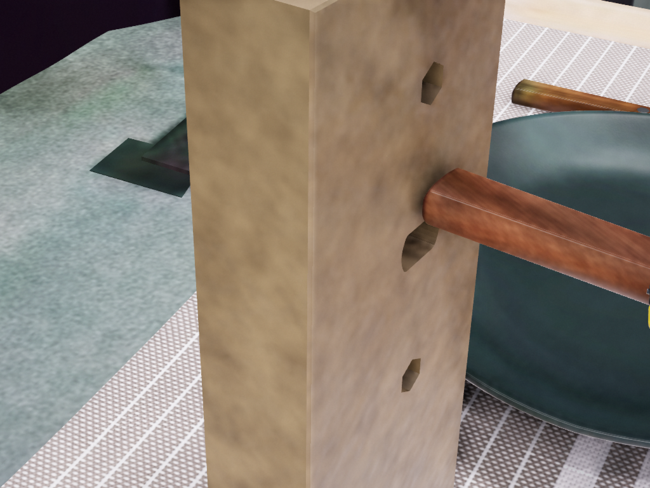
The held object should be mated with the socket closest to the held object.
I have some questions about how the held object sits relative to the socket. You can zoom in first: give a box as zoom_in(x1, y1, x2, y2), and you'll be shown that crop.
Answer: zoom_in(300, 0, 650, 350)
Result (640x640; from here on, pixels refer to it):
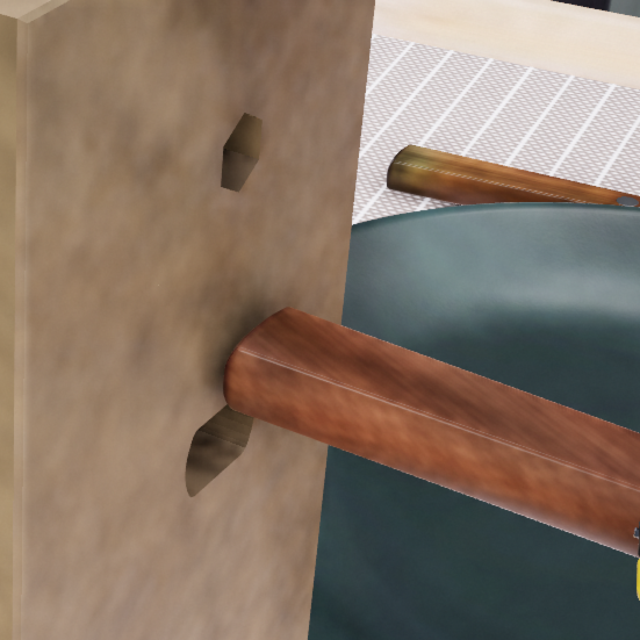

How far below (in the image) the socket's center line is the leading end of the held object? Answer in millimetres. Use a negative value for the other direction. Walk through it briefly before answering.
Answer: Leading end at [244, 351], socket at [220, 441]
Gap along the axis ≈ 0.6 mm
Pushed straight in, it lands at [240, 350]
Its miss has a component of 92.3 px up in the image
Scale that way ≈ 7.73 px/mm
Offset = 92.3 / 7.73 = 11.9 mm
Answer: -11.9

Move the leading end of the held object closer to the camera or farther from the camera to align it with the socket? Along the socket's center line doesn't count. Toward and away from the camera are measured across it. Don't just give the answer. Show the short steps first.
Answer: Leading end at [244, 351], socket at [220, 441]
Gap along the axis ≈ 0.6 mm
Pushed straight in, it lands at [240, 350]
Its miss has a component of 13.4 px closer to the camera
Scale that way ≈ 3.1 px/mm
Offset = 13.4 / 3.1 = 4.3 mm
Answer: Farther

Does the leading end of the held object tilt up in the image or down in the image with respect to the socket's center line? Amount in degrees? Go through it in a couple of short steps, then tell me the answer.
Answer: Leading end at [244, 351]
50 mm back along its center line: [612, 482]
If it were straight, that would be at [612, 482]
The difference has a component of 0.6 px down in the image
At about 8.54 px/mm, that's 0.6 / 8.54 = 0.1 mm
Its back end leans asin(0.1 / 50) = 0° that way
Answer: 0 degrees

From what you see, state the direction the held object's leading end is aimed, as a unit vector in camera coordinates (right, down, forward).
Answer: [-0.82, -0.33, 0.46]

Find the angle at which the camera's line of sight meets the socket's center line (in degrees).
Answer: 67

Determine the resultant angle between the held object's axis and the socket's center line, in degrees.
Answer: 0
